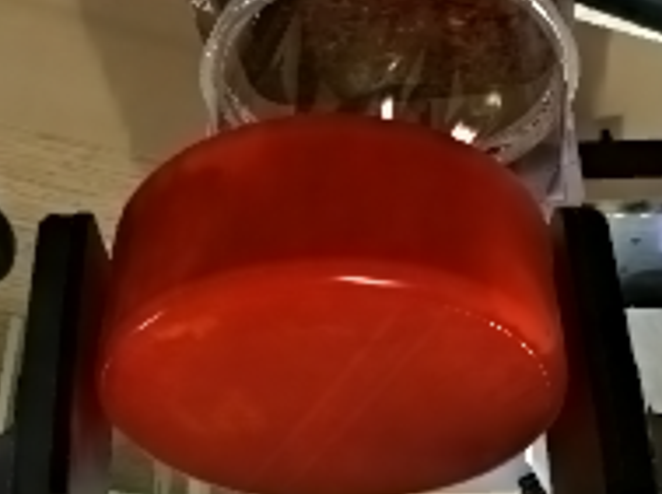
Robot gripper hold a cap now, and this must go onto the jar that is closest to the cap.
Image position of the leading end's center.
[330, 267]
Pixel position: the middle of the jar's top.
[392, 213]
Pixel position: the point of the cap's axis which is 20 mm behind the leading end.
[330, 403]
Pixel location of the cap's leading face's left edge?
[116, 268]
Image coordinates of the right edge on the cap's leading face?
[547, 263]
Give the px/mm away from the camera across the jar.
4.0
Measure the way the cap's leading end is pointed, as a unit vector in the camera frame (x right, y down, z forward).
[-0.02, -0.74, 0.67]
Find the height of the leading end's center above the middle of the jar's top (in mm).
7.1 mm
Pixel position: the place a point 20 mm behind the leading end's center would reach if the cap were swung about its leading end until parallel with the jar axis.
[328, 413]
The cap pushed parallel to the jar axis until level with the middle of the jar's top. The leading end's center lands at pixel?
[331, 220]
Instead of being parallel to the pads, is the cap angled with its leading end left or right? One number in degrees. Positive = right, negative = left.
3
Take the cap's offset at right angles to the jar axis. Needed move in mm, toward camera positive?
1.8 mm
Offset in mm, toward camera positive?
-1.8 mm
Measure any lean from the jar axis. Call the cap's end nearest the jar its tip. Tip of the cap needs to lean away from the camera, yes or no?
No
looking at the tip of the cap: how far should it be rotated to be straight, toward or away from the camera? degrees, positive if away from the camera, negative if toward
-9°
